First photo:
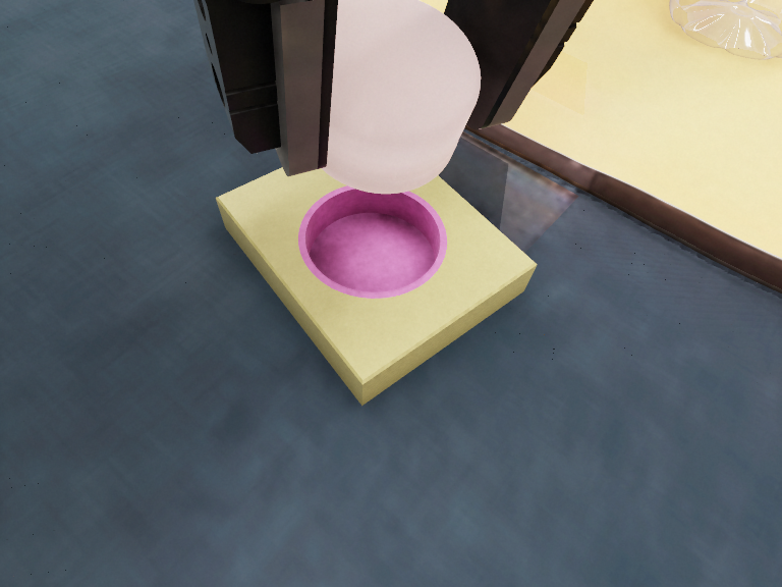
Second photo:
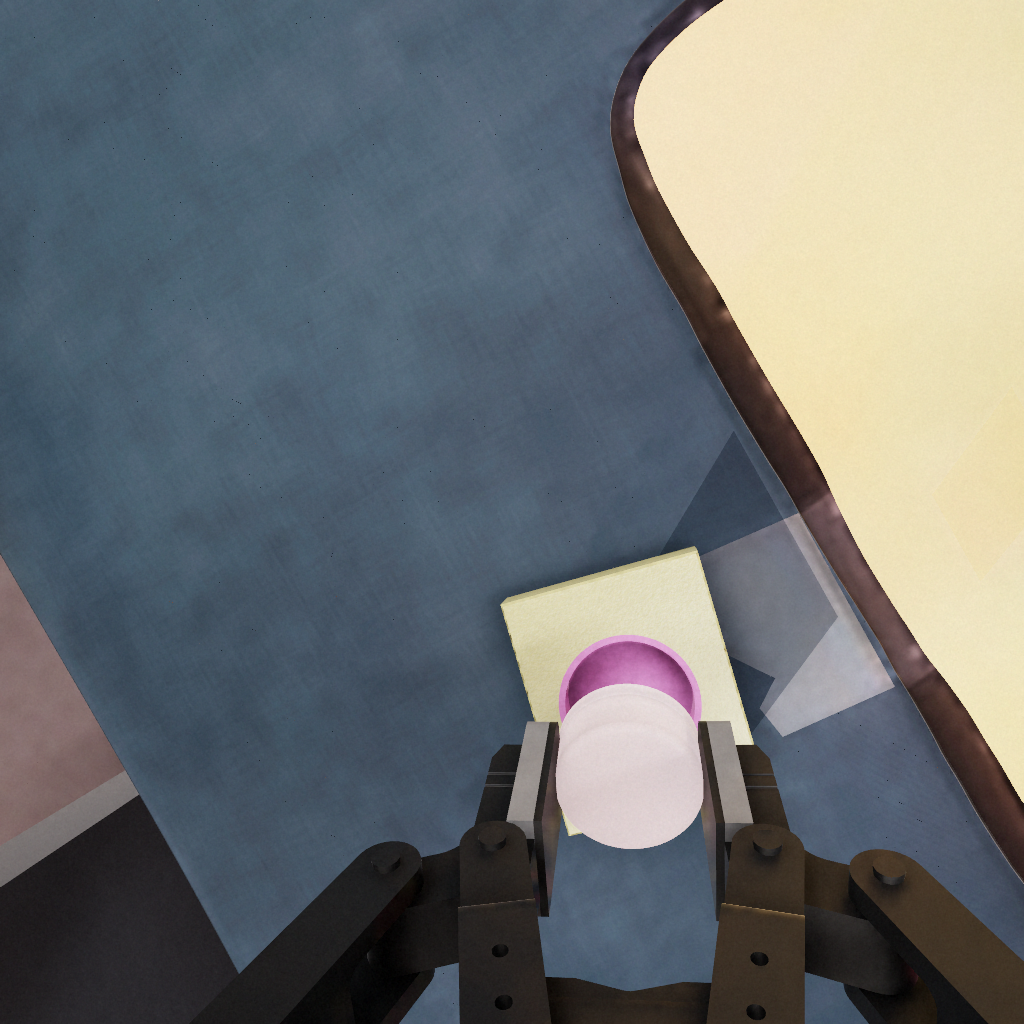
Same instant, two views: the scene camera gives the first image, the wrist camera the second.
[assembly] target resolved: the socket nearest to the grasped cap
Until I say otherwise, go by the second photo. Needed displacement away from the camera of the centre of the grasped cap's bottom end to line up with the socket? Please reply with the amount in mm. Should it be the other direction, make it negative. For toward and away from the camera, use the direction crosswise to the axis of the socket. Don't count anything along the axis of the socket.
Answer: +0.3

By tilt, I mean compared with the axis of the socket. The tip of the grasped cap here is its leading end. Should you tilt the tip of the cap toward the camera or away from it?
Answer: away

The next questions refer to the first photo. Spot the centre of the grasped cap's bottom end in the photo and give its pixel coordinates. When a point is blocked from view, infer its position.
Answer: (378, 123)

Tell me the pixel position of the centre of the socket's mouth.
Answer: (373, 235)

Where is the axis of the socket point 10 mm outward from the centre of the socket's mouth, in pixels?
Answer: (374, 209)

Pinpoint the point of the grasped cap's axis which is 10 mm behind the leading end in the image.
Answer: (386, 88)

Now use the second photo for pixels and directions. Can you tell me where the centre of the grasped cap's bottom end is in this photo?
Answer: (628, 744)

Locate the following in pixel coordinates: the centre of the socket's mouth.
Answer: (629, 704)

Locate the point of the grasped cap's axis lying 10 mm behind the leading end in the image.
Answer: (628, 770)

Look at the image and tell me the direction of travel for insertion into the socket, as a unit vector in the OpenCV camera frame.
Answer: [0.14, -0.06, 0.99]

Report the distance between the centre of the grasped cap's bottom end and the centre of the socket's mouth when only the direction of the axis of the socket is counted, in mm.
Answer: 34.5

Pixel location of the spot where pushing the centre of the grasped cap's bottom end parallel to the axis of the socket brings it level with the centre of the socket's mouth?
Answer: (630, 703)

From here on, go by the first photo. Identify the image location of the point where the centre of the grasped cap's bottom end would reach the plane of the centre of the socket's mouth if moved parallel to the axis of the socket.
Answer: (373, 234)
